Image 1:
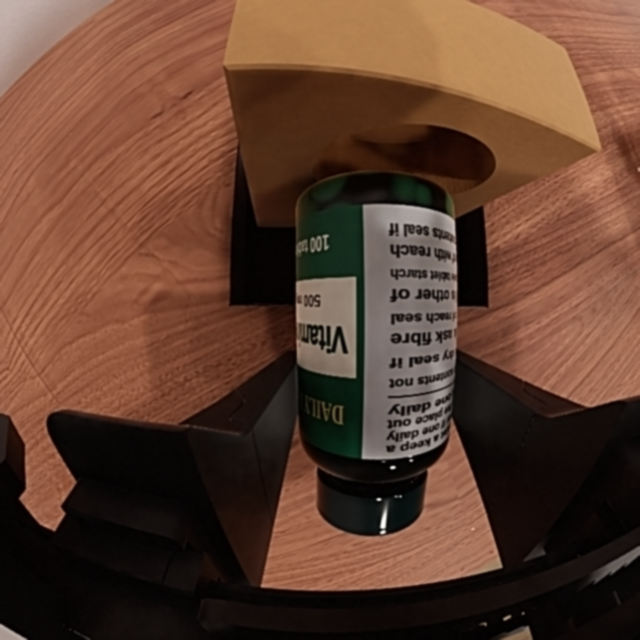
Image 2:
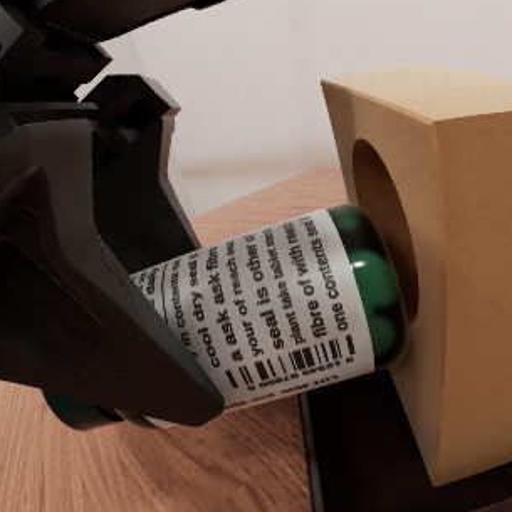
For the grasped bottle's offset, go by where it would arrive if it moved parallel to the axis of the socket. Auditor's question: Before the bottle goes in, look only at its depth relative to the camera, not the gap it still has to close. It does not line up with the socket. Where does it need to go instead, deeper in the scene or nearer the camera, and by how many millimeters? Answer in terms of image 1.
Nearer the camera, 15.2 mm
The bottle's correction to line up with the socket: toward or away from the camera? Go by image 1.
Toward
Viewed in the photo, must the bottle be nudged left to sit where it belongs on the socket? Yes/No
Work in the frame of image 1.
No
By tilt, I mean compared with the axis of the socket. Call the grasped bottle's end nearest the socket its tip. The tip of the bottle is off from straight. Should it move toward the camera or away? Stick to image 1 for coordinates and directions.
away
